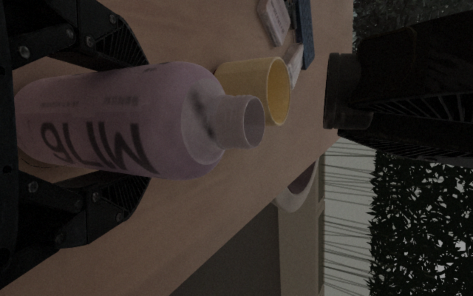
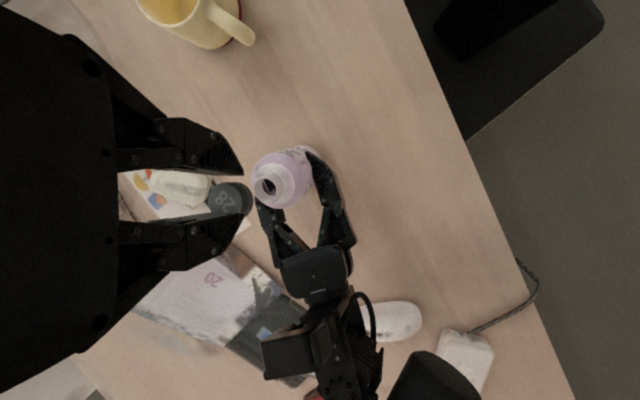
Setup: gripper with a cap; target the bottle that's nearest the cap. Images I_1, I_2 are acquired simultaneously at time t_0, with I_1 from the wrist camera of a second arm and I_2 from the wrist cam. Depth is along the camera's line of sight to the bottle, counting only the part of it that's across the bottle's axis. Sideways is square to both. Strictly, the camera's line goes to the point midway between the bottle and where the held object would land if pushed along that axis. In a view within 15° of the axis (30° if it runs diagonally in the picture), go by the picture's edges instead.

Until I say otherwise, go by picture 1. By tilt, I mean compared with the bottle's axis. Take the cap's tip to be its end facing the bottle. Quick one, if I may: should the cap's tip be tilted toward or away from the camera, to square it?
Away

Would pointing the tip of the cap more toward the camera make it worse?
Yes

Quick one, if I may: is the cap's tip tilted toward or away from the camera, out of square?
Toward

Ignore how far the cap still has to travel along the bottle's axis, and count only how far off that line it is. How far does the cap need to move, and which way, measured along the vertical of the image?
13 mm toward the bottom

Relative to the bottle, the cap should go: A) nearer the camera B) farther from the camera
A

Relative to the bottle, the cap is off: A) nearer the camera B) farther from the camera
B

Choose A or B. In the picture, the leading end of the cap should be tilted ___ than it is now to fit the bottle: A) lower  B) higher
A
